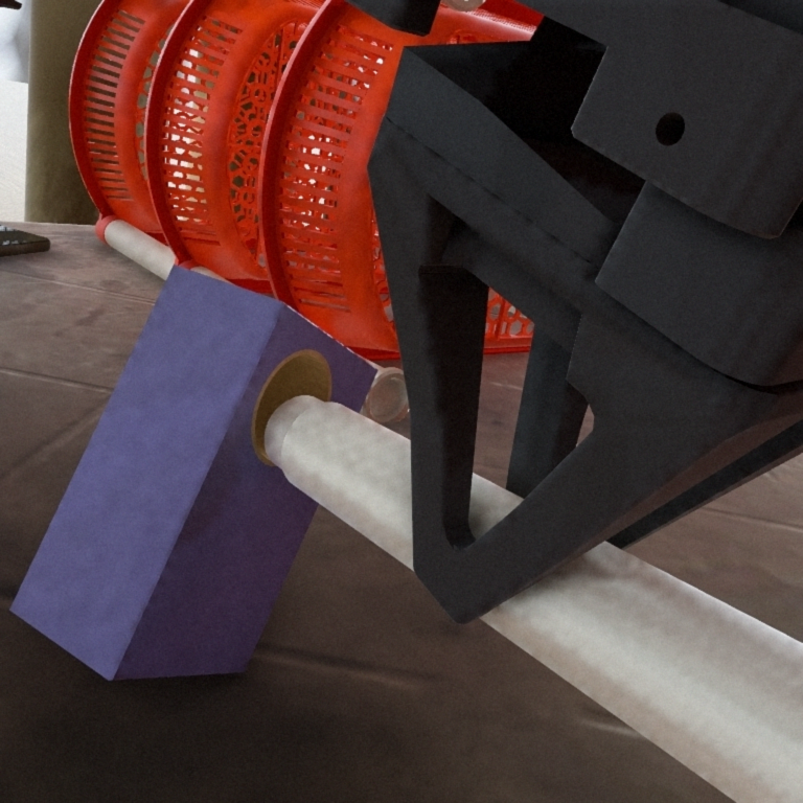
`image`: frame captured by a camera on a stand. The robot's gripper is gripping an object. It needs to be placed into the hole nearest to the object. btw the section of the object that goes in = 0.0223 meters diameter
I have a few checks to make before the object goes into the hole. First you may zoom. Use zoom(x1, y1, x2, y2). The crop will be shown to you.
zoom(100, 130, 520, 550)
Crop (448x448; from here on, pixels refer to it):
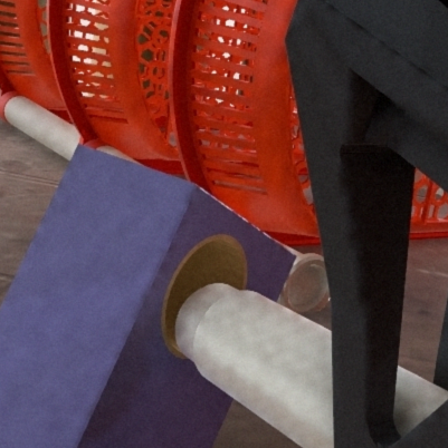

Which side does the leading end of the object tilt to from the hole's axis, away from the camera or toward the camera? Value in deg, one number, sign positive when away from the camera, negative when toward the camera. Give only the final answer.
+17.0

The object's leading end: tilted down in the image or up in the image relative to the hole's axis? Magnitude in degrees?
up, 4.9°
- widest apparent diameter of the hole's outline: 121 px
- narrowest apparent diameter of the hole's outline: 68 px
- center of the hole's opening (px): [206, 297]

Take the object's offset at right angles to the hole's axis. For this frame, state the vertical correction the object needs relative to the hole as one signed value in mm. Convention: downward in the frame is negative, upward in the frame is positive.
+4.9 mm

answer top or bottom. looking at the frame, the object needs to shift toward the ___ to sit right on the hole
top
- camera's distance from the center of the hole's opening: 20.6 cm
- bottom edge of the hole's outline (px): [182, 352]
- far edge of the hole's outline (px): [235, 310]
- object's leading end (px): [208, 321]
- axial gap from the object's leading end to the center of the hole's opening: 4.3 mm
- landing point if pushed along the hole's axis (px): [194, 315]
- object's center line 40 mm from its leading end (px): [320, 389]

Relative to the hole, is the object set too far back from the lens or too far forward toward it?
Too far forward toward the lens, 1.7 mm.

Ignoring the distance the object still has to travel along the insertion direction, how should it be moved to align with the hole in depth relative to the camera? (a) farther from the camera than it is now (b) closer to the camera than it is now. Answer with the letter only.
a
